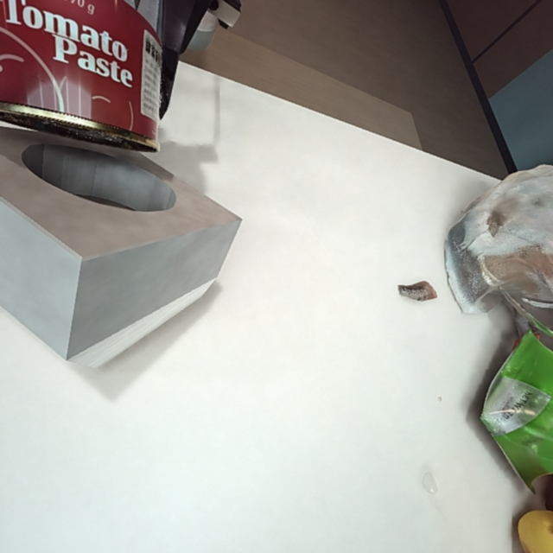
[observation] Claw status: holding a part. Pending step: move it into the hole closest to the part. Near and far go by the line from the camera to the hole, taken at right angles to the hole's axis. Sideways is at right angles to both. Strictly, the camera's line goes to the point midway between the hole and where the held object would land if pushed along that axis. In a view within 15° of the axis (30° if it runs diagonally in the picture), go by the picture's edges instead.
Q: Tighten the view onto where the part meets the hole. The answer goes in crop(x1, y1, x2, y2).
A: crop(0, 20, 300, 320)
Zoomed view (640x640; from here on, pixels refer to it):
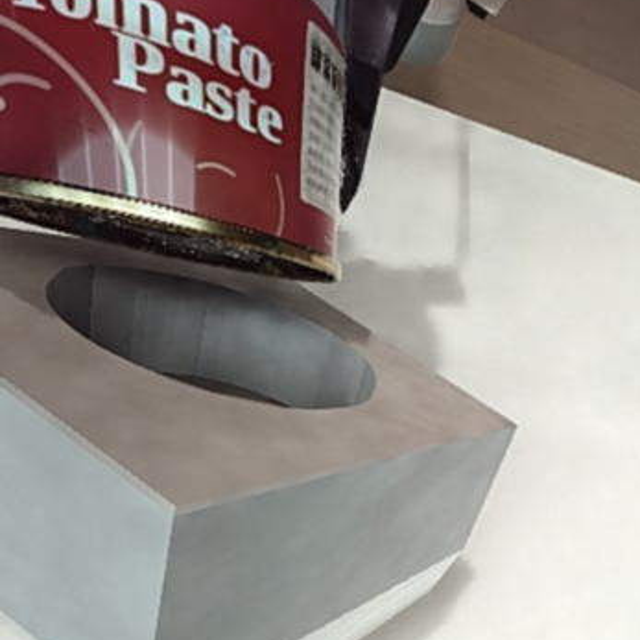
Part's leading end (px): [173, 247]
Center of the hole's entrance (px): [232, 334]
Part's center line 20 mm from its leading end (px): [170, 117]
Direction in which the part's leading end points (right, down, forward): [-0.16, 0.95, 0.26]
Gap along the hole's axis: 14 mm
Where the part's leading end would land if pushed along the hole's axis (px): [164, 322]
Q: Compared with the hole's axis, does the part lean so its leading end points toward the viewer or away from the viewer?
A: Toward
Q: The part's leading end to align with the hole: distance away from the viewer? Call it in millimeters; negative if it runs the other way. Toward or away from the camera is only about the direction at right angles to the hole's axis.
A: 3
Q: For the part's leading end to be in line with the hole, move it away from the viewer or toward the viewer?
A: Away
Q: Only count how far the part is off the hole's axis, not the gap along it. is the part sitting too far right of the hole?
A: no
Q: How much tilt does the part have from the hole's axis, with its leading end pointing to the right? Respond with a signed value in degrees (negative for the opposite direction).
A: 8
